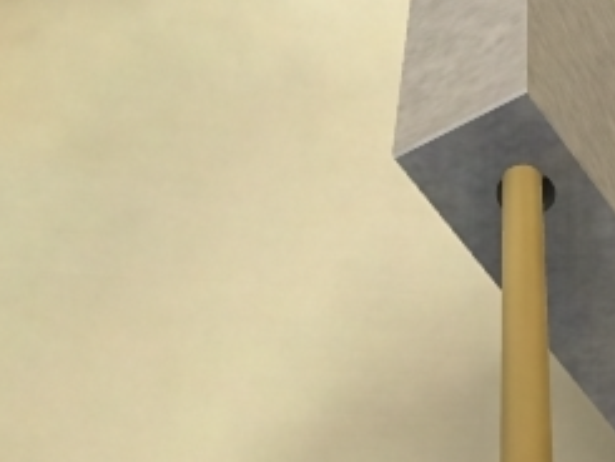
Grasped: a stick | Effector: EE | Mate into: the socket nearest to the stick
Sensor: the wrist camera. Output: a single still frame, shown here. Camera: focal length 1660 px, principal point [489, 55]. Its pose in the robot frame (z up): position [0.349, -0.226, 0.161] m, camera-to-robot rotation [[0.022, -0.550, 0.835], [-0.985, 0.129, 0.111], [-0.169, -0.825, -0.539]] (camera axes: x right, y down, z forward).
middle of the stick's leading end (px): [522, 176]
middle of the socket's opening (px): [525, 193]
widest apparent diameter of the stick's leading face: 39 px
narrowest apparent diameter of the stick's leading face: 26 px
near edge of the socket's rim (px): [526, 169]
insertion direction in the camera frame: [0.02, -0.55, 0.83]
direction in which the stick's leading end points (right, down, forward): [0.00, -0.68, 0.73]
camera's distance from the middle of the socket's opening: 16.6 cm
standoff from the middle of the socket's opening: 3.0 mm
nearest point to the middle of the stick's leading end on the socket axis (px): [525, 212]
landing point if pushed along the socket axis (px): [522, 158]
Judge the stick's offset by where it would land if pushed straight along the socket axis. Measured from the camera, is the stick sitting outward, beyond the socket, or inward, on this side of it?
Inward
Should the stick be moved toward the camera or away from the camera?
away from the camera
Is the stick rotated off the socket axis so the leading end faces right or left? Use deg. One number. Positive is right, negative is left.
-1
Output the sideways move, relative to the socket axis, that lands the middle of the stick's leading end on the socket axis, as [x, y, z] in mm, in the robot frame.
[0.0, 0.4, -4.4]
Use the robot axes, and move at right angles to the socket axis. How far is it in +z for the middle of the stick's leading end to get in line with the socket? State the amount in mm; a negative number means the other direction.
-4.4
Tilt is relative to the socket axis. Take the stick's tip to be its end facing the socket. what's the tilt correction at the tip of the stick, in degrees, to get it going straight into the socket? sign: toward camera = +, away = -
-10°
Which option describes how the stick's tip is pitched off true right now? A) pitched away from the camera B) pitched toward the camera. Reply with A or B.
B
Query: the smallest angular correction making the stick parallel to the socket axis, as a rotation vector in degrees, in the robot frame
[0, 10, 1]
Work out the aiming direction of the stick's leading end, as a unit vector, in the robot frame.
[0.99, -0.01, 0.17]
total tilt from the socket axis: 10 degrees
